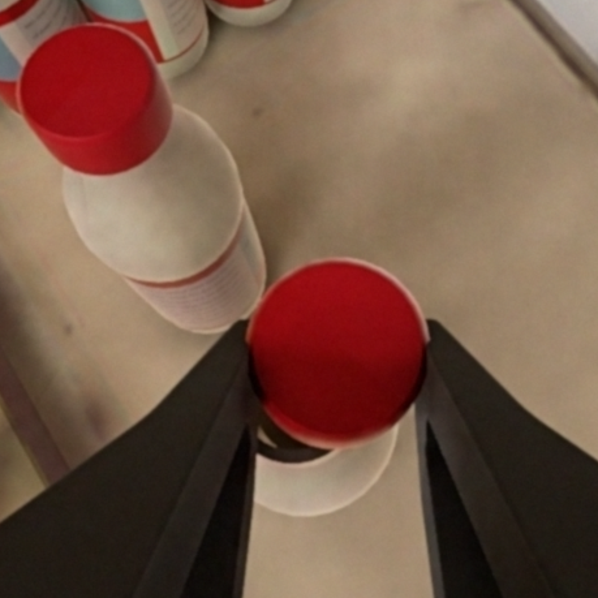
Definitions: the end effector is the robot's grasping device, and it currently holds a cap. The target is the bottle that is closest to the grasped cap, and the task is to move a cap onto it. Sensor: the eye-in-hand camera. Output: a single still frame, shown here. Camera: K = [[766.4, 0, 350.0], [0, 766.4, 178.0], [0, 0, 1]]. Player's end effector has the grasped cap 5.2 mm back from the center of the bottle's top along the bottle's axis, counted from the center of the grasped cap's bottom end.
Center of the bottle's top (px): x=294, y=390
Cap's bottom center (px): x=337, y=359
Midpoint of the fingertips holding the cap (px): x=336, y=351
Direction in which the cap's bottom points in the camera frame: [-0.02, 0.35, 0.94]
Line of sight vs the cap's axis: 7°
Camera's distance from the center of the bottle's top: 12.2 cm
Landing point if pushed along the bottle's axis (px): x=336, y=364
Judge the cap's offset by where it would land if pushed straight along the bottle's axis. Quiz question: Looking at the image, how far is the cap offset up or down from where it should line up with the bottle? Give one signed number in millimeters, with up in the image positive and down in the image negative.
+3.9 mm
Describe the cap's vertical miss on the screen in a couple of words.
Too far up
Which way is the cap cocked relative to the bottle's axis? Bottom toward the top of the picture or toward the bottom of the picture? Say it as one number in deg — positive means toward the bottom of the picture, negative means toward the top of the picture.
0
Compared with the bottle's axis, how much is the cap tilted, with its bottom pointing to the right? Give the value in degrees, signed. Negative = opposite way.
0
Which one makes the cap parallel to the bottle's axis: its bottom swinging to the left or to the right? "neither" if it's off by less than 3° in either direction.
neither
